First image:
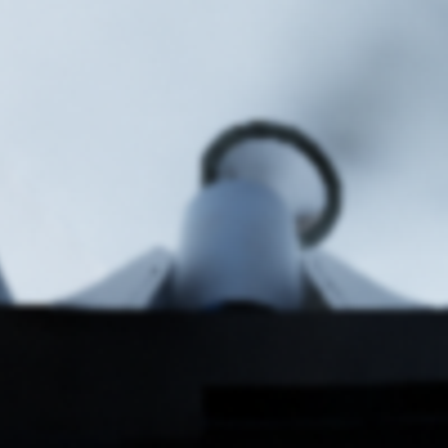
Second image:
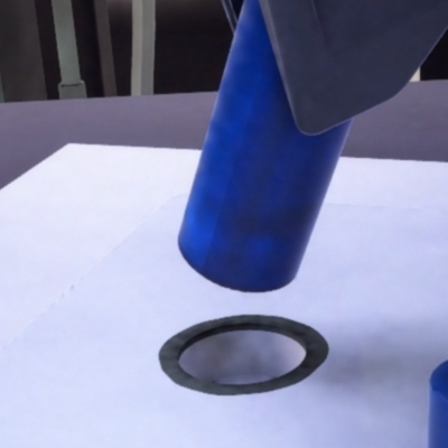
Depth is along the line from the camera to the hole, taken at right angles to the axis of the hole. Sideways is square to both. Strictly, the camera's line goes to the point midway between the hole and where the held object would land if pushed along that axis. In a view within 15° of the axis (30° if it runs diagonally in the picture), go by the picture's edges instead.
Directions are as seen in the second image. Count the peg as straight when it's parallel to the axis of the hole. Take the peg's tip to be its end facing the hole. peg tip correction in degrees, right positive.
17.6

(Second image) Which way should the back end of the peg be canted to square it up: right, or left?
It should be canted left.

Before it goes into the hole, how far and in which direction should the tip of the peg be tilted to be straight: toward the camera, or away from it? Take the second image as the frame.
14.9° toward the camera

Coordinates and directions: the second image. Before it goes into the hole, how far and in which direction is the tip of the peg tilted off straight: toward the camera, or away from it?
14.9° away from the camera

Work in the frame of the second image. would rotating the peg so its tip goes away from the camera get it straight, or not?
no
